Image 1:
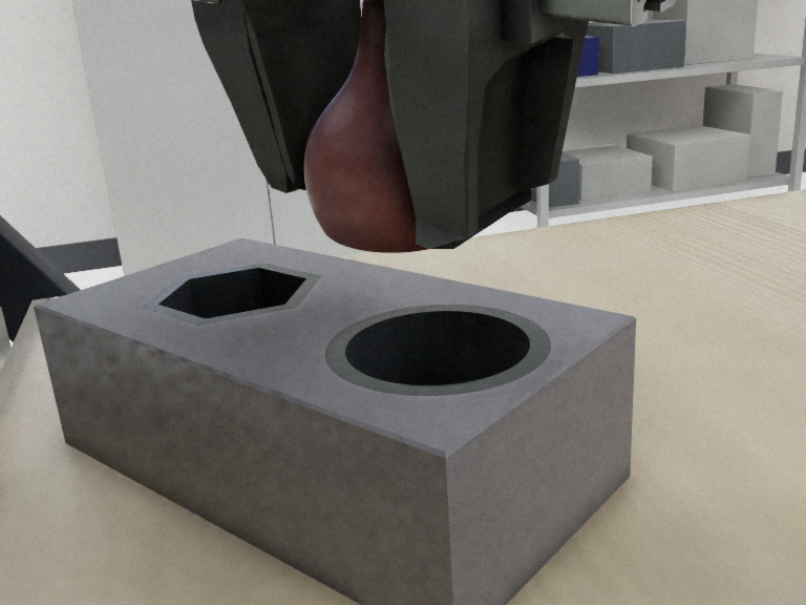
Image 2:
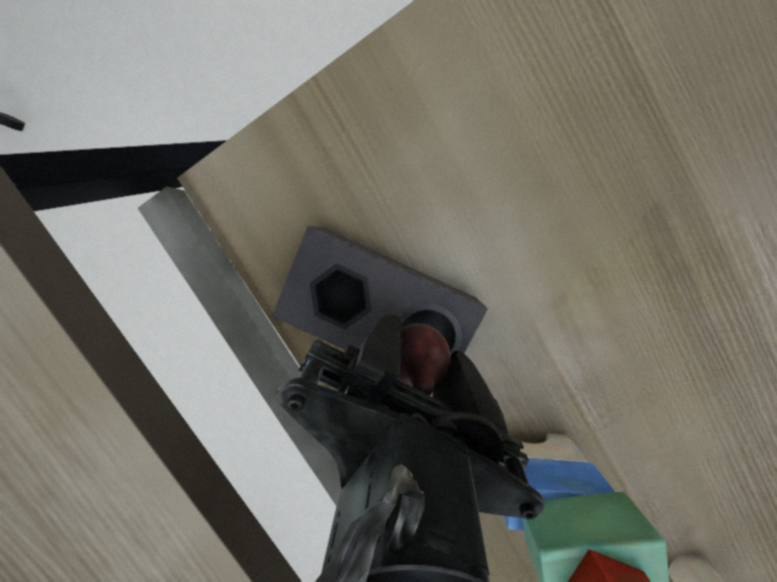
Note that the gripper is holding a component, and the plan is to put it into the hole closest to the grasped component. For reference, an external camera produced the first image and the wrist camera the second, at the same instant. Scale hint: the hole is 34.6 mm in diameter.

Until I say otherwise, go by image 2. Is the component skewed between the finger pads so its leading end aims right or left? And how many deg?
0 deg
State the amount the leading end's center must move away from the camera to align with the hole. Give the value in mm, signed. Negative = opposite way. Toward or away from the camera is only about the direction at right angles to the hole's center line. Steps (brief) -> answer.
Image 2: leading end at [417, 347], hole at [427, 337]
Image 1: leading end at [398, 219], hole at [436, 344]
Let g be the gap along the axis, d the offset away from image 2's camera, and s the offset to the right in image 2
s ≈ -6.3 mm
In image 2 it looks 4.7 mm out along the axis: 0.31 g + 0.95 d + 0.05 s = 4.7
In image 1 it looks 23.0 mm out along the axis: 0.92 g - 0.39 d - 0.06 s = 23.0
Solving: g = 23.6 mm, d = -2.4 mm
Final answer: 2.4
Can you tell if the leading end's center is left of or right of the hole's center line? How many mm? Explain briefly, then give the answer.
Leading end at [417, 347], hole at [427, 337]
Gap along the axis ≈ 23.6 mm
Pushed straight in, it lands at [416, 334]
Its miss has a component of 10.2 px left
Scale that way ≈ 1.62 px/mm
Offset = 10.2 / 1.62 = 6.3 mm
Final answer: 6.3 mm left
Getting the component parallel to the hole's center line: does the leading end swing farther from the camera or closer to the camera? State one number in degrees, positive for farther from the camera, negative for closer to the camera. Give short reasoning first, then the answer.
Leading end at [417, 347]
30 mm back along its center line: [421, 378]
If it were straight, that would be at [417, 370]
The difference has a component of 9.0 px farther from the camera
At about 2.1 px/mm, that's 9.0 / 2.1 = 4.3 mm
Its rear end leans asin(4.3 / 30) = 8° that way, so its leading end points closer to the camera
Final answer: 8
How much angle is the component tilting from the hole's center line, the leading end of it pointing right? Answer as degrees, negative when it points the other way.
-3
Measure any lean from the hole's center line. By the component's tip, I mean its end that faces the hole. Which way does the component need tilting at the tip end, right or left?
Right
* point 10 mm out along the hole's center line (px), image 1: [434, 294]
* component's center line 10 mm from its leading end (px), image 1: [396, 167]
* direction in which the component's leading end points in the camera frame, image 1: [0.04, 0.87, 0.49]
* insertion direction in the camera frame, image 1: [0.06, 0.94, 0.35]
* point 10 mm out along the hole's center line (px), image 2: [428, 342]
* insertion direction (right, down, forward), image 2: [0.08, -0.16, 0.98]
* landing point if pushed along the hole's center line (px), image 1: [406, 339]
